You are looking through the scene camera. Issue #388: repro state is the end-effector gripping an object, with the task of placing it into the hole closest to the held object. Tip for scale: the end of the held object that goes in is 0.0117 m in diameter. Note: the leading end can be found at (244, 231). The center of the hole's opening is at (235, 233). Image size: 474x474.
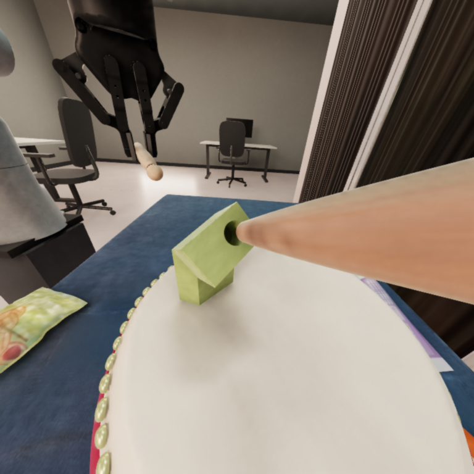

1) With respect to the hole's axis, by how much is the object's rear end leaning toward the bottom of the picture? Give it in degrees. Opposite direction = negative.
4.2

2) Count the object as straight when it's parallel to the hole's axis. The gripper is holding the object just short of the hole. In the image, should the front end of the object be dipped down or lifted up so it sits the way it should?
down

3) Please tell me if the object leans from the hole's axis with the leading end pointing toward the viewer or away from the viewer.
away

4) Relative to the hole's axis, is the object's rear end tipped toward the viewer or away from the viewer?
toward
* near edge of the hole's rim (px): (224, 235)
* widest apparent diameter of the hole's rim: 25 px
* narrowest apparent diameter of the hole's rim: 23 px
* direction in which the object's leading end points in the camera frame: [-0.36, -0.03, 0.93]
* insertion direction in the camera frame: [-0.45, 0.07, 0.89]
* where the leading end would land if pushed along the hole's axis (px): (235, 233)
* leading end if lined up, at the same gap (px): (244, 231)
